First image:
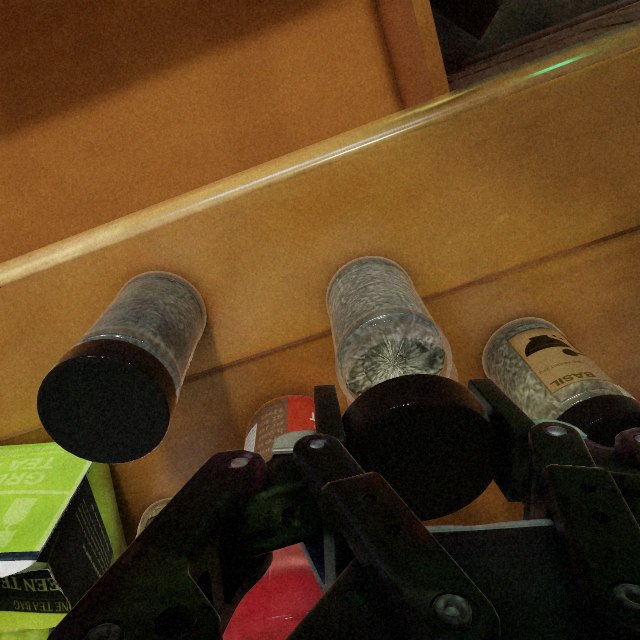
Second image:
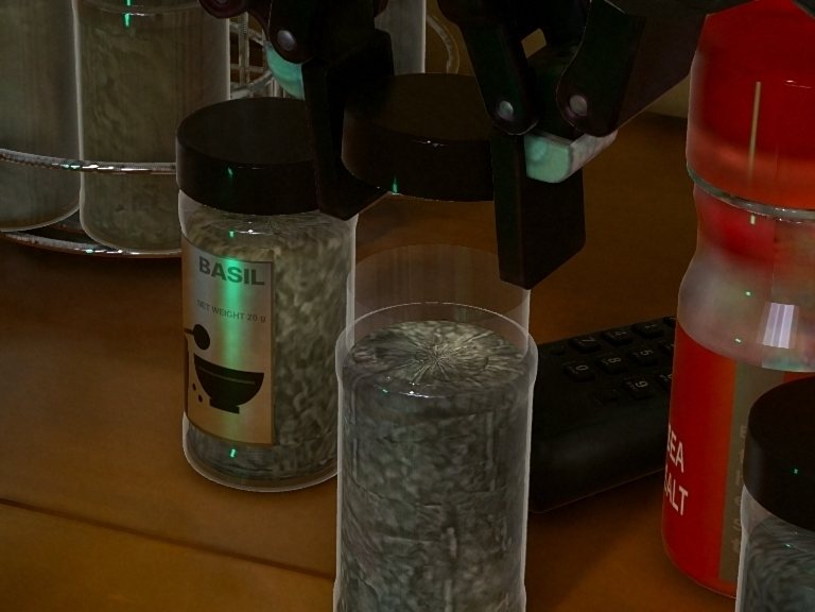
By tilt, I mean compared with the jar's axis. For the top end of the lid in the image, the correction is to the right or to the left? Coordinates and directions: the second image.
left
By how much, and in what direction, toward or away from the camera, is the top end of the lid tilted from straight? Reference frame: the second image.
3° away from the camera
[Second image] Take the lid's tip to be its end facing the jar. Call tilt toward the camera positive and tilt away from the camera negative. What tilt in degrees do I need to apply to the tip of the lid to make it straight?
-3°
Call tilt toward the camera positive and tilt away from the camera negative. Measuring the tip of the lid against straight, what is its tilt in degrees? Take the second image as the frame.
+3°
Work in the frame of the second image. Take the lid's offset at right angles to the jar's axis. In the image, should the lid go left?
Yes
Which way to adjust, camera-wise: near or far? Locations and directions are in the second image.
Far.
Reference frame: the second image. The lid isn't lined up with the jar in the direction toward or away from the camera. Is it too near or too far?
Too near
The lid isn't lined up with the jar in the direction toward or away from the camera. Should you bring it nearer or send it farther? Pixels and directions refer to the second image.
Farther
